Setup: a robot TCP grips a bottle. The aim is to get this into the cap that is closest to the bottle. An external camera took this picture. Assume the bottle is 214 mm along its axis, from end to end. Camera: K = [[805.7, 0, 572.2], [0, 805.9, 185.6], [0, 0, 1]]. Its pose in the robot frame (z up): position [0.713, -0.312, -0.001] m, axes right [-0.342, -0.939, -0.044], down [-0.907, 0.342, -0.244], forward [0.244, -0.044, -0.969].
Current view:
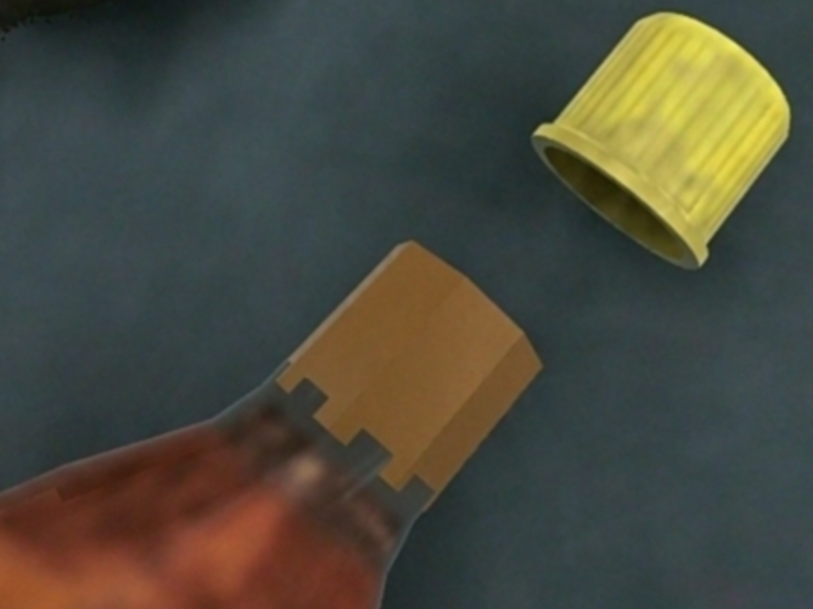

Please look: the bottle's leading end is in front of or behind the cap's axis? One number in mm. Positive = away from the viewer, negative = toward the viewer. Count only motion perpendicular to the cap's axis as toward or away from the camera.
-10.8
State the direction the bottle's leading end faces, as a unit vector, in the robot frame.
[0.51, -0.84, -0.21]
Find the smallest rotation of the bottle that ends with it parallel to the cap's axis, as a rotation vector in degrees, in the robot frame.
[-10, -6, 0]
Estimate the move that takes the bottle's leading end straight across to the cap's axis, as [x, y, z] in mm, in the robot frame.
[-4.6, -2.9, -11.8]
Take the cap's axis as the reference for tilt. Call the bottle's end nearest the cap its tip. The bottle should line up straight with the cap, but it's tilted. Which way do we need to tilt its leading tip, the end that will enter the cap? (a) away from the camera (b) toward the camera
b
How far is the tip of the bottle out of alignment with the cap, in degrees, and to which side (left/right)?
2.3 degrees, right
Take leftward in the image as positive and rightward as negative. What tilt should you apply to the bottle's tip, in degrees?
2.3°
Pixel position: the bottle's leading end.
(468, 304)
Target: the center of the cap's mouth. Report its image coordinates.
(613, 203)
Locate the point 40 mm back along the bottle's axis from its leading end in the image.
(247, 553)
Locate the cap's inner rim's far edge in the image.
(602, 213)
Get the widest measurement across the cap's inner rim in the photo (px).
179 px
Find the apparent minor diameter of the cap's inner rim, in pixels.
32 px
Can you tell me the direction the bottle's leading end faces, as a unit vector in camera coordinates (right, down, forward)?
[0.62, -0.70, 0.36]
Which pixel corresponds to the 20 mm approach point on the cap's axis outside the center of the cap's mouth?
(532, 305)
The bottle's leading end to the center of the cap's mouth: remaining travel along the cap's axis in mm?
25.7 mm
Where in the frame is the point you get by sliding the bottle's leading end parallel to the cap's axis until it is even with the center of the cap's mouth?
(583, 162)
